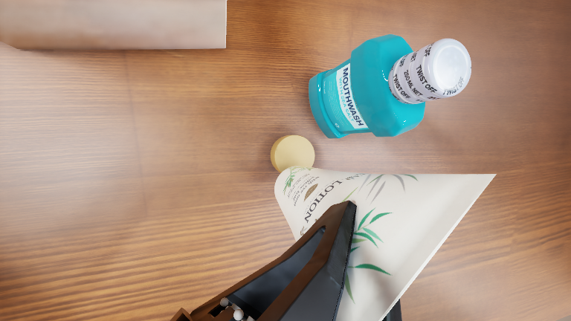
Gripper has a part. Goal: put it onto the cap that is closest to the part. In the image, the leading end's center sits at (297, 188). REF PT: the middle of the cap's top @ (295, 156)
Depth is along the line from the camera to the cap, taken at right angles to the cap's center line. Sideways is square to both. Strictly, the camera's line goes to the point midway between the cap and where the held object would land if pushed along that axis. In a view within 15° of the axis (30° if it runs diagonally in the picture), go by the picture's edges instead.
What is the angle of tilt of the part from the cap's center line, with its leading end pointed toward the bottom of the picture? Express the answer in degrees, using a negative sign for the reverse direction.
0
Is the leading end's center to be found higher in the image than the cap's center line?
No
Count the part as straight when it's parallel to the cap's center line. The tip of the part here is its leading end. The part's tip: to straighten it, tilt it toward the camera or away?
Toward, by 6°.
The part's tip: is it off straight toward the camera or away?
Away, by 6°.
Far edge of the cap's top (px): (313, 163)
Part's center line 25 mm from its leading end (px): (302, 192)
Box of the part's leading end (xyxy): [274, 165, 319, 211]
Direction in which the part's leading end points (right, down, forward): [-0.16, -0.02, 0.99]
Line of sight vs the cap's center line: 18°
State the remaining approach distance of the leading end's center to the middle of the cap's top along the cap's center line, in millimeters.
Can't tell exactly from this far: probably 0 to 28 mm. A closer look would settle it.
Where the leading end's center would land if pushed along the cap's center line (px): (292, 186)
